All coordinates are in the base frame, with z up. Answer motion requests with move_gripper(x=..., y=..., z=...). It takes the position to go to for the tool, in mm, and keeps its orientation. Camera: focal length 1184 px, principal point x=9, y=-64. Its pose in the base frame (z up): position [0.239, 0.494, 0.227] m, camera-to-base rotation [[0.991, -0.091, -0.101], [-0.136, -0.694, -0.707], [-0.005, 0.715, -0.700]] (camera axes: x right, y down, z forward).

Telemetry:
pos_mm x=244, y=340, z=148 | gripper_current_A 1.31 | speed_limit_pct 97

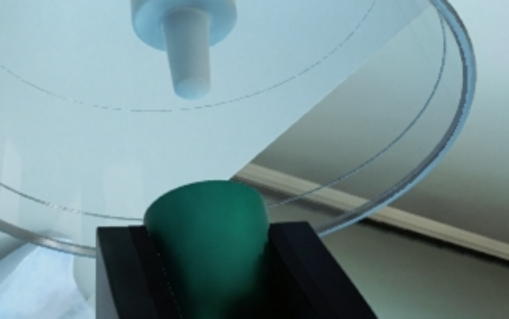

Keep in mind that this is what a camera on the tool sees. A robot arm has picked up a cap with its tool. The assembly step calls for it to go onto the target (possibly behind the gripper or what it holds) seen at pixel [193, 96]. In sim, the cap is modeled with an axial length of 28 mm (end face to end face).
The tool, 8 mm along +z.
move_gripper(x=244, y=340, z=156)
